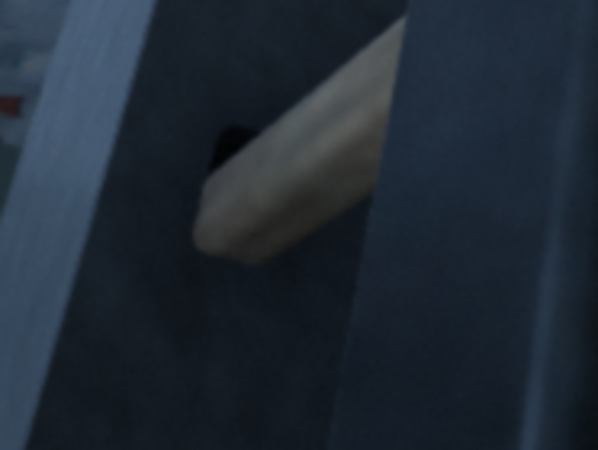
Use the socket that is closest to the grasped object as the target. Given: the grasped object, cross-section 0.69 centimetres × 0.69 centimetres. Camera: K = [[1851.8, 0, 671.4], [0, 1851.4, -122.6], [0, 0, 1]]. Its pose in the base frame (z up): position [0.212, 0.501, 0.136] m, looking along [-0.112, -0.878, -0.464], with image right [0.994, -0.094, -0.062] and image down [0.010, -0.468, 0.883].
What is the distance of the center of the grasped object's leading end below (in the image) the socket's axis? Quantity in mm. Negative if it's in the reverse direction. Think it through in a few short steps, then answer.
Leading end at (231, 225), socket at (253, 174)
Gap along the axis ≈ 7.3 mm
Pushed straight in, it lands at (204, 244)
Its miss has a component of 75.8 px toward the bottom of the picture
Scale that way ≈ 11.29 px/mm
Offset = 75.8 / 11.29 = 6.7 mm
So: 6.7
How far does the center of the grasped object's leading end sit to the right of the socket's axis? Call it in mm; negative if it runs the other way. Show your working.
Leading end at (231, 225), socket at (253, 174)
Gap along the axis ≈ 7.3 mm
Pushed straight in, it lands at (204, 244)
Its miss has a component of 42.1 px left
Scale that way ≈ 11.26 px/mm
Offset = 42.1 / 11.26 = 3.7 mm
So: -3.7
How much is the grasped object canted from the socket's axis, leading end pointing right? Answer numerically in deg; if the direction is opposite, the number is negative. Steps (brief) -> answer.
Leading end at (231, 225)
30 mm back along its center line: (364, 126)
If it were straight, that would be at (367, 127)
The difference has a component of 3.2 px left
At about 13.55 px/mm, that's 3.2 / 13.55 = 0.2 mm
Its rear end leans asin(0.2 / 30) = 0° that way
So: 0
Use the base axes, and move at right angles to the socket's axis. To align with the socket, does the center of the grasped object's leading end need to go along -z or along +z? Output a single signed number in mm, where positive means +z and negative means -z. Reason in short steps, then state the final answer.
Move right ≈ 3.7 mm, along [0.81, -0.58, -0.07]
Move toward the bottom of the picture ≈ -6.7 mm, along [0.06, -0.04, 1.00]
z: 3.7 × -0.07 + -6.7 × 1.0 = -7.0 mm
So: -7.0
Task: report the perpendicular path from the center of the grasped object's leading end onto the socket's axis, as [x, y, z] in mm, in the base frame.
[2.6, -1.9, -7.0]
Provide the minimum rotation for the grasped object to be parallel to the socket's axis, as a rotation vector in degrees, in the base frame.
[0, 0, 0]
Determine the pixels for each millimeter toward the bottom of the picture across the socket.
11.0
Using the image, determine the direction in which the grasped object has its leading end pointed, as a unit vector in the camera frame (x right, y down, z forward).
[-0.50, 0.38, 0.78]
